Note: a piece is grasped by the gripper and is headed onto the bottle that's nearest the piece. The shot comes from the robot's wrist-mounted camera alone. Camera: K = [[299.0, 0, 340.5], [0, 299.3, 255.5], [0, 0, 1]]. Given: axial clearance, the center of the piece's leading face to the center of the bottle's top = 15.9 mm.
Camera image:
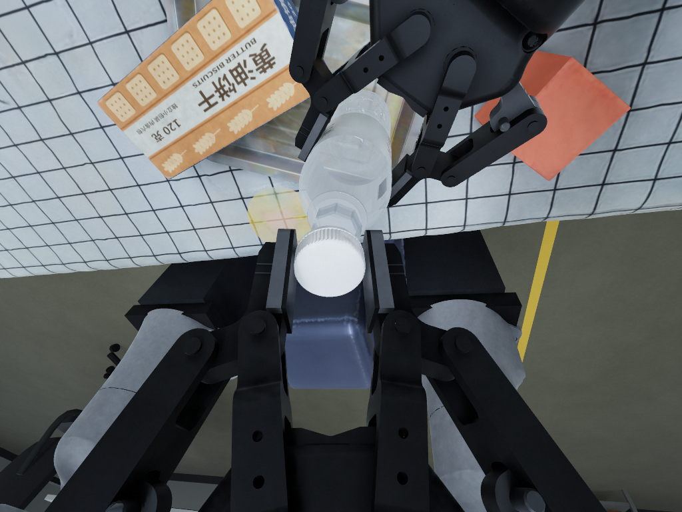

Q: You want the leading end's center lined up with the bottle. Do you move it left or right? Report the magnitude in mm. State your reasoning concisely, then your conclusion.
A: Leading end at (329, 254), bottle at (335, 233)
Gap along the axis ≈ 15.9 mm
Pushed straight on, it lands at (334, 234)
Its miss has a component of 0.3 px left
Scale that way ≈ 2.09 px/mm
Offset = 0.3 / 2.09 = 0.1 mm
Answer: right, 0.1 mm

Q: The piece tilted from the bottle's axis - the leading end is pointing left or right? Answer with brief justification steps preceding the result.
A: Leading end at (329, 254)
10 mm back along its center line: (329, 268)
If it were straight, that would be at (326, 269)
The difference has a component of 3.3 px right
At about 2.44 px/mm, that's 3.3 / 2.44 = 1.4 mm
Its tail end leans asin(1.4 / 10) = 8° that way, so its leading end points left
Answer: left

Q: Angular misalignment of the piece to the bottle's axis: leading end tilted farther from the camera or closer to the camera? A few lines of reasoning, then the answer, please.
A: If it were straight, the piece would be seen about 39° from end-on
It's seen about 34° from end-on
Its tail end leans 39 - 34 = 5° closer to the camera, so its leading end points farther from the camera
Answer: farther

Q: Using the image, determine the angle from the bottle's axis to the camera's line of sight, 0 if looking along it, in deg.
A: 34 degrees

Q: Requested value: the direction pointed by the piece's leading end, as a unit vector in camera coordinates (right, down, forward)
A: [-0.03, -0.56, 0.83]

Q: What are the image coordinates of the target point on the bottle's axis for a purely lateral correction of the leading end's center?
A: (330, 253)
